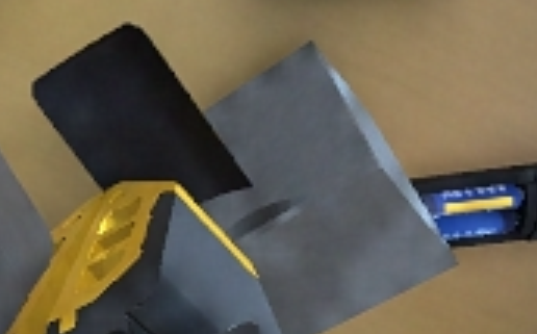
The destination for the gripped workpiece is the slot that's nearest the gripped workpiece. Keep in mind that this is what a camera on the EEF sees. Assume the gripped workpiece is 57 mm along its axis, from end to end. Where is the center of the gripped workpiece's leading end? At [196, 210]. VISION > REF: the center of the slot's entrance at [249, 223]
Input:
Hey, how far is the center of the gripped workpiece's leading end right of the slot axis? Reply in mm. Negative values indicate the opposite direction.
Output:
-8.6
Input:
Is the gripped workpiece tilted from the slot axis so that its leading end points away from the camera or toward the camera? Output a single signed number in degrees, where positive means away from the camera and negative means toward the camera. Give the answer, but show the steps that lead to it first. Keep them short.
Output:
If it were straight, the gripped workpiece would be seen about 57° from end-on
It's seen about 62° from end-on
Its rear end leans 62 - 57 = 5° away from the camera, so its leading end points toward the camera
Answer: -5
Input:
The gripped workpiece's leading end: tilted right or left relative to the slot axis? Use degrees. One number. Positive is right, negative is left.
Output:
-6
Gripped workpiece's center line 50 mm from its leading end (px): [94, 71]
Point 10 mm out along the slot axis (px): [229, 200]
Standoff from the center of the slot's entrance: 15.1 mm
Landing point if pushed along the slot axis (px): [228, 243]
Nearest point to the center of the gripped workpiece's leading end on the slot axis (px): [218, 189]
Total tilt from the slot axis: 8°
